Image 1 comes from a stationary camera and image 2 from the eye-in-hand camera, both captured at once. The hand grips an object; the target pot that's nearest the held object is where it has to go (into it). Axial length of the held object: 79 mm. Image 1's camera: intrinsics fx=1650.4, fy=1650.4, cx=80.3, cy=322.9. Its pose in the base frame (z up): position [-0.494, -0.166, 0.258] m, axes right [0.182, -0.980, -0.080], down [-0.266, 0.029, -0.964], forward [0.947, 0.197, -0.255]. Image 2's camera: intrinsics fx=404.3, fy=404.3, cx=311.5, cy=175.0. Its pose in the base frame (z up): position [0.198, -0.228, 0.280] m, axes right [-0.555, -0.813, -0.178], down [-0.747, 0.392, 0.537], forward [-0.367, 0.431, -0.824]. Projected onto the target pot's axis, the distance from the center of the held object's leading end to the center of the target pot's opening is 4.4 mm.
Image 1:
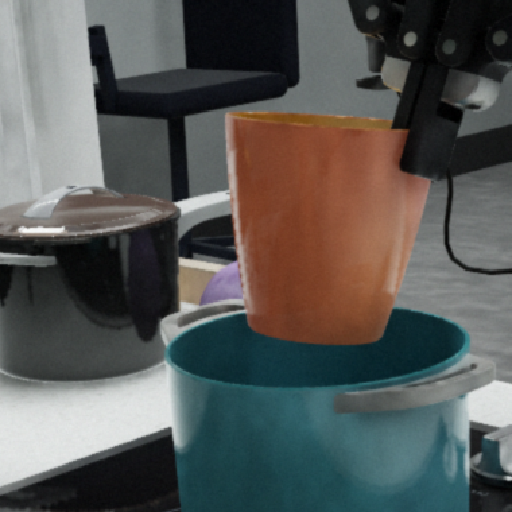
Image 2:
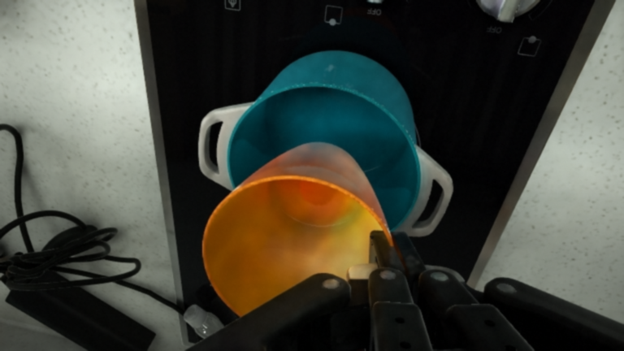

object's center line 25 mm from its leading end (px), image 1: (320, 266)

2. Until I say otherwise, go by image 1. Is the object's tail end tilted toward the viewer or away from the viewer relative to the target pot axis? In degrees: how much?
5° away

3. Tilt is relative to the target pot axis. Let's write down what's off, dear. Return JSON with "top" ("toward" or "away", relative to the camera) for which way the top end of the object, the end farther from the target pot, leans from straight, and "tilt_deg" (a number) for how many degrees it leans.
{"top": "away", "tilt_deg": 5}
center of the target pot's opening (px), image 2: (320, 177)

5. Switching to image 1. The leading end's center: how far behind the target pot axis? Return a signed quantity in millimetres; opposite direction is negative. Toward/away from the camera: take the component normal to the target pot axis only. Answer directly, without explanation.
-0.5

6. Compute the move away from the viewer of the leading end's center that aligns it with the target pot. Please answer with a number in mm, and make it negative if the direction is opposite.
0.5
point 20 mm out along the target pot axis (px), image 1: (313, 291)
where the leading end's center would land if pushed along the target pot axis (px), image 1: (315, 343)

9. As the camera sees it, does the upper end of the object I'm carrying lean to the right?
Yes

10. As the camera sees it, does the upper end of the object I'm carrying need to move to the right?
No
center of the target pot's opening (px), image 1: (315, 343)

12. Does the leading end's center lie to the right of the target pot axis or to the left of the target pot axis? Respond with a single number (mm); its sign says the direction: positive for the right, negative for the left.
-0.1
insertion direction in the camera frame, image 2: [0.18, -0.54, 0.82]
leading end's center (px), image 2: (319, 182)
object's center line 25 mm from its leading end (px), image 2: (313, 202)
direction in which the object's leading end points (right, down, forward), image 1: [-0.05, 0.98, 0.18]
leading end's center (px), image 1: (314, 332)
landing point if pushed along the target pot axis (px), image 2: (320, 178)
